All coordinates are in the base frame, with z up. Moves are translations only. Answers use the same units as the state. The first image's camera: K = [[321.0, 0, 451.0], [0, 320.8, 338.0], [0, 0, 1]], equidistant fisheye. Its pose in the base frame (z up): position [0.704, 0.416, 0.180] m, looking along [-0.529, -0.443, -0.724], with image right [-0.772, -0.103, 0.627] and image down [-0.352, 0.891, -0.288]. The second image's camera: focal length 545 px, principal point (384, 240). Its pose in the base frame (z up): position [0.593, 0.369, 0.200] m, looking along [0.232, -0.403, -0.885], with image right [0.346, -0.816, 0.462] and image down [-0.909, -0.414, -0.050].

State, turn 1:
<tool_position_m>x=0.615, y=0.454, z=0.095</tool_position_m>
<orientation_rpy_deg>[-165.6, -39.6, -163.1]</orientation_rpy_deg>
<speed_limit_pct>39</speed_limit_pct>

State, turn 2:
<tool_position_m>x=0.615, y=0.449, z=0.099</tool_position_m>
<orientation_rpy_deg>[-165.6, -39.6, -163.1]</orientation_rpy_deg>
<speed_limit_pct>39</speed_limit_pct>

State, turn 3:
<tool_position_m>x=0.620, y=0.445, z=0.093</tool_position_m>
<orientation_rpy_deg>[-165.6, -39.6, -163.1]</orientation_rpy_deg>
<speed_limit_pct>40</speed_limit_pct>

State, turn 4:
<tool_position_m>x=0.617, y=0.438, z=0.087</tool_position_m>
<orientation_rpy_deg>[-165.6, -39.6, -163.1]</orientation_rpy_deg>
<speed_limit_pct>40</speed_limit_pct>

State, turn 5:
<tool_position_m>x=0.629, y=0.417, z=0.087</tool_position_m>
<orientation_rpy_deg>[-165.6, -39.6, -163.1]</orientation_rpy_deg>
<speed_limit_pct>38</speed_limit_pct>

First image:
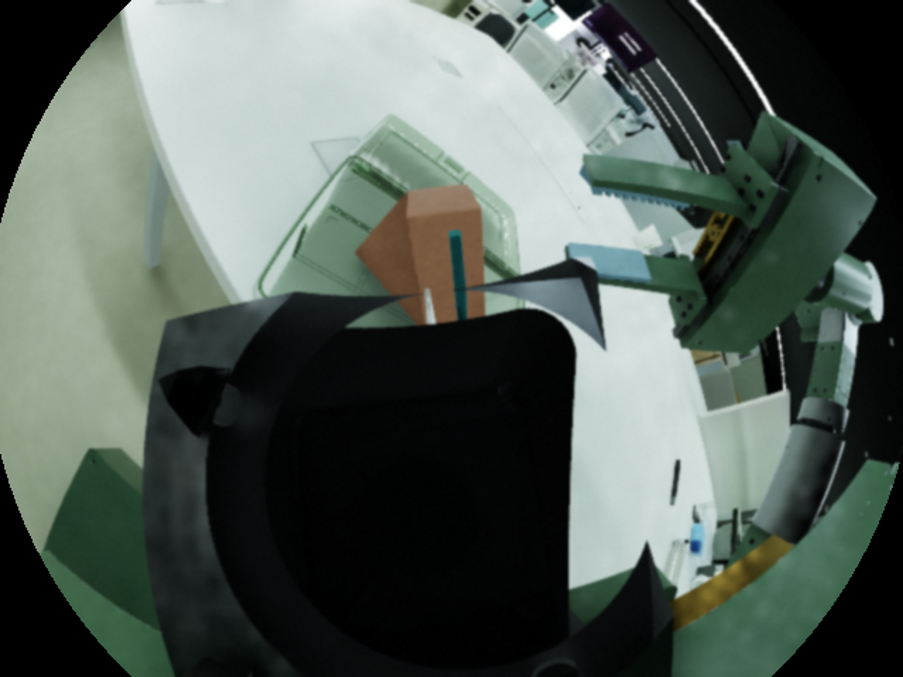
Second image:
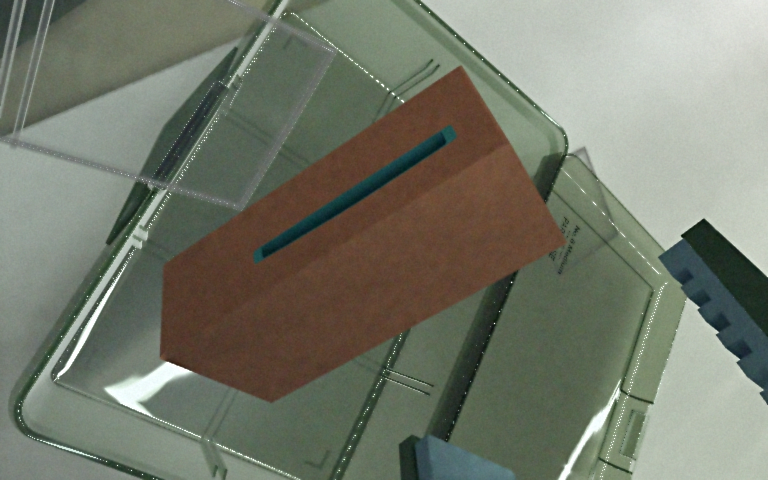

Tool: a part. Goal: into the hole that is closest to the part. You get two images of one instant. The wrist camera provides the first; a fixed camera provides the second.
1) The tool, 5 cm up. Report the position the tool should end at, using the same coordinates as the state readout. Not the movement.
x=0.629, y=0.417, z=0.137
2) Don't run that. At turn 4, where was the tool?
x=0.617, y=0.438, z=0.087
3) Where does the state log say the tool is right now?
x=0.629, y=0.417, z=0.087
